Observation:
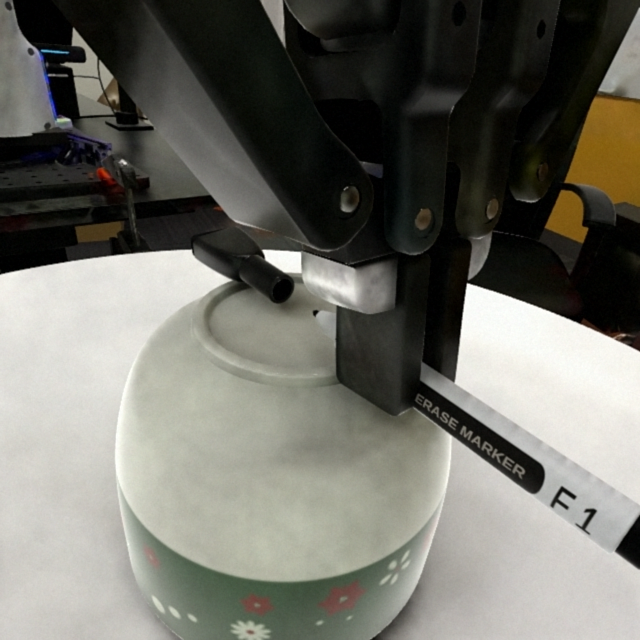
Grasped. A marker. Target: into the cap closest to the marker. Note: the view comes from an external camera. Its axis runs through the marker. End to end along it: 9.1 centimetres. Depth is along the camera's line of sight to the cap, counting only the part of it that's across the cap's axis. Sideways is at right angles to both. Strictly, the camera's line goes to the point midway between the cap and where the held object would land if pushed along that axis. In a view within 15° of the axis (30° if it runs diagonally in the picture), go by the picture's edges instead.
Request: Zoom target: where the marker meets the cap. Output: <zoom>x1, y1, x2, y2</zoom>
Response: <zoom>220, 250, 340, 370</zoom>
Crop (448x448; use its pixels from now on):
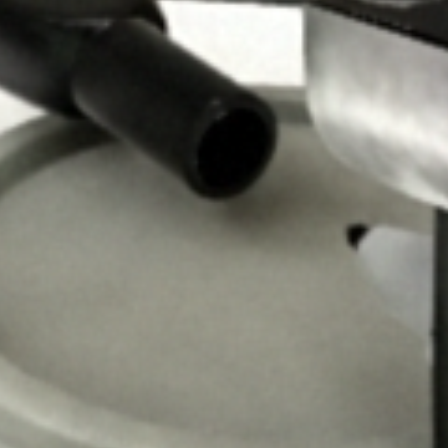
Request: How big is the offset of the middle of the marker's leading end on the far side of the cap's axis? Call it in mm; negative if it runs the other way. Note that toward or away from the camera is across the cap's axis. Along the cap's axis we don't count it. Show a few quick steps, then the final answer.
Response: Leading end at [344, 226], cap at [232, 148]
Gap along the axis ≈ 17.7 mm
Pushed straight in, it lands at [215, 136]
Its miss has a component of 21.4 px closer to the camera
Scale that way ≈ 8.48 px/mm
Offset = 21.4 / 8.48 = 2.5 mm
Answer: -2.5
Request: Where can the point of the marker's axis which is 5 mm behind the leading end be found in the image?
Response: [385, 254]
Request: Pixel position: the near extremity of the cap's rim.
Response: [206, 130]
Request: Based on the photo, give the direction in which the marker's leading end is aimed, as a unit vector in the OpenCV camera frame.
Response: [-0.62, -0.44, 0.65]
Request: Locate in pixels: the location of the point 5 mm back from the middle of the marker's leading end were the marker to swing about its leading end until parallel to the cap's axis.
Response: [385, 254]
